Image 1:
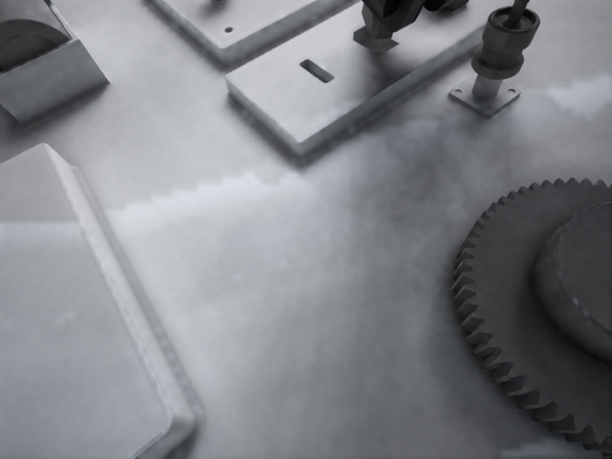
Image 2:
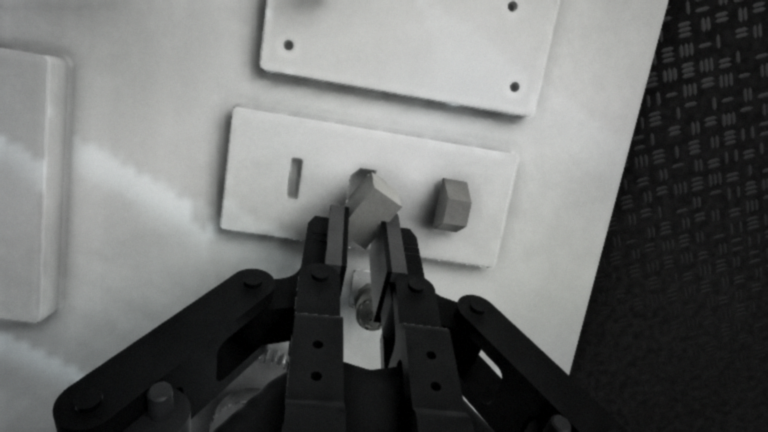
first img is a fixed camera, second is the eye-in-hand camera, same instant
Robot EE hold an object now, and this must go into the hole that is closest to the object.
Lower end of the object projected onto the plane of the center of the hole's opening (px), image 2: [365, 189]
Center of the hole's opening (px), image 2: [360, 191]
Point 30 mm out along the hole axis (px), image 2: [362, 204]
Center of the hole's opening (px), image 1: [372, 39]
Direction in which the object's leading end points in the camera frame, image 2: [-0.08, -0.42, 0.90]
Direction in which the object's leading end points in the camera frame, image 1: [-0.06, 0.38, 0.92]
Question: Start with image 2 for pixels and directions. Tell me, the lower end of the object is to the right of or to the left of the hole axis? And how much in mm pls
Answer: Right, 2.2 mm
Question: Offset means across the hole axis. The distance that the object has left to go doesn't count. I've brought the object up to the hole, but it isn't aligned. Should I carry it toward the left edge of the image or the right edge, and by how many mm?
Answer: The left edge, 2.2 mm
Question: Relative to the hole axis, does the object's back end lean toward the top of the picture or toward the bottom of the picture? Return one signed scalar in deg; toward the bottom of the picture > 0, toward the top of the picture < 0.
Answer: 12.7
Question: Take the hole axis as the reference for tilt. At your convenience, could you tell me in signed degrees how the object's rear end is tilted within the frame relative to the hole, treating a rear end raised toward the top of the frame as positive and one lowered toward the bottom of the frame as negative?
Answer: -12.7°
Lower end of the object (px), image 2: [366, 191]
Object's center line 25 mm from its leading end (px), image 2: [369, 218]
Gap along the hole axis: 4.9 mm
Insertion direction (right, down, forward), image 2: [-0.07, -0.21, 0.98]
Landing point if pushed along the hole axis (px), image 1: [374, 36]
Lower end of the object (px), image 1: [375, 23]
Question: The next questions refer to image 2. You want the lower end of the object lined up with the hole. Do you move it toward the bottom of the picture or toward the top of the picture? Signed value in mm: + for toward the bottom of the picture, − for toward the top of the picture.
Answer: 0.5
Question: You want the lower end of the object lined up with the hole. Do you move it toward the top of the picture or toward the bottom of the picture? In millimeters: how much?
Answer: Down, 0.5 mm
